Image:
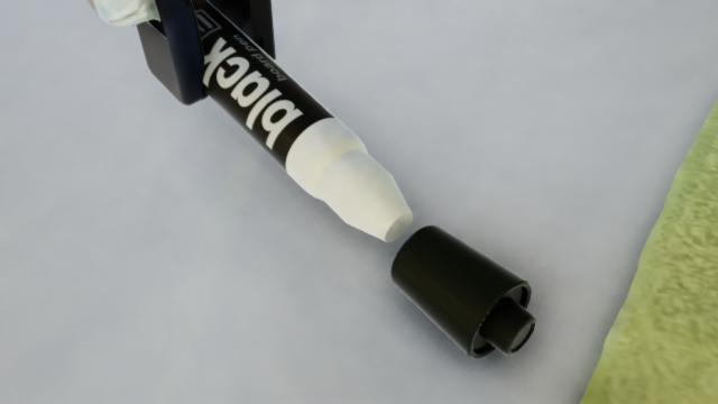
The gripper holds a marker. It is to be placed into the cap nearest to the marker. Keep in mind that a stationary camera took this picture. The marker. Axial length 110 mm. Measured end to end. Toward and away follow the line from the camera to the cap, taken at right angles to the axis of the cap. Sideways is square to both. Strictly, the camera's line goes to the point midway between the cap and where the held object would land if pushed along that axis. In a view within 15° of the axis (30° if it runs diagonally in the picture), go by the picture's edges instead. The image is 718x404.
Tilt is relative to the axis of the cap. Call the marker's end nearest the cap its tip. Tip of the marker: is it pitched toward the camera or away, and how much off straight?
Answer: Away, 7°

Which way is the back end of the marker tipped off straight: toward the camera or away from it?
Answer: The back end is tipped toward the camera.

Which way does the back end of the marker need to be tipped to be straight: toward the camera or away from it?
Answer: The back end needs to be tipped away from the camera.

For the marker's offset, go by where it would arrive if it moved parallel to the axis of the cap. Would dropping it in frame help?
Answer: Yes

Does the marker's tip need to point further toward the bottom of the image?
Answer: No

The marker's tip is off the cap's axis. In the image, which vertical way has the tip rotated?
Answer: Down

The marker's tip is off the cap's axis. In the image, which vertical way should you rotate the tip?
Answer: Up

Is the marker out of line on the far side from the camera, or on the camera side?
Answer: On the camera side, 3.3 mm.

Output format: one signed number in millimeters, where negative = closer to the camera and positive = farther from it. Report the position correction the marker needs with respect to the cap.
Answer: 3.3

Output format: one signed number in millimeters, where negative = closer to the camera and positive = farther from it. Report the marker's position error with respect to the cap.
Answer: -3.3
